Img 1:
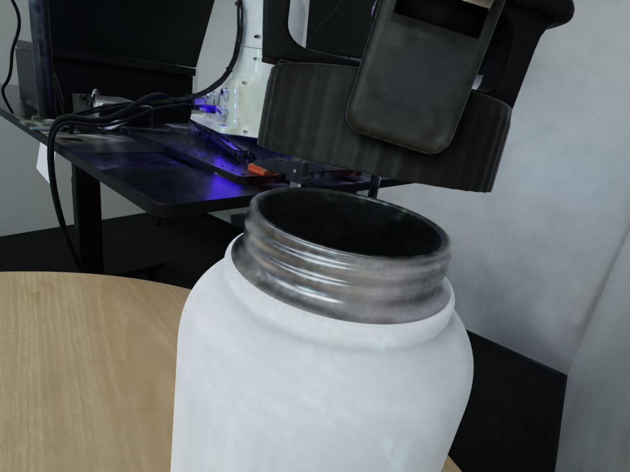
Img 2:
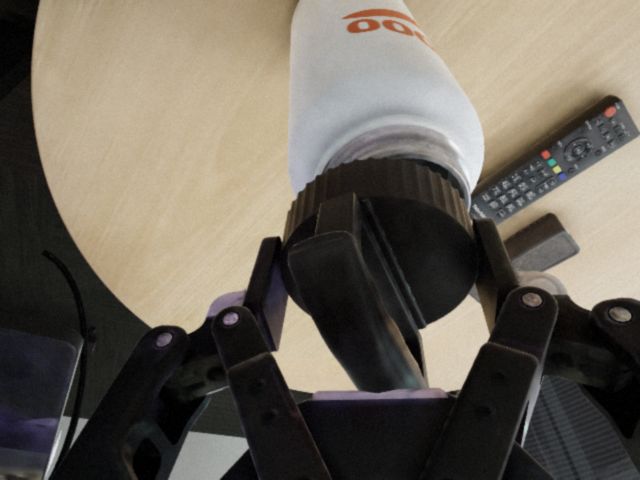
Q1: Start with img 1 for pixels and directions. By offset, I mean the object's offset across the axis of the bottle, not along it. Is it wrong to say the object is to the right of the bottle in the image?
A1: No
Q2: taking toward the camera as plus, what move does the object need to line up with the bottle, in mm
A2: +11.1 mm
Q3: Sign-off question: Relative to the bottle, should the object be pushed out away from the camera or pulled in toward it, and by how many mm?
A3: In toward the camera, 11.1 mm
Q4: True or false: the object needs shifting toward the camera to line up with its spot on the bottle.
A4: True
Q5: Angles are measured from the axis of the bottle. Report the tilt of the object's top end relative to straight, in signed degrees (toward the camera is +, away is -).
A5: -6°
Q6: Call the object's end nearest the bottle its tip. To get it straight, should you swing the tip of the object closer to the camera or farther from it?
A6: farther
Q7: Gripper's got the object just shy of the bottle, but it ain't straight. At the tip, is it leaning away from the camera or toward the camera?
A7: Toward
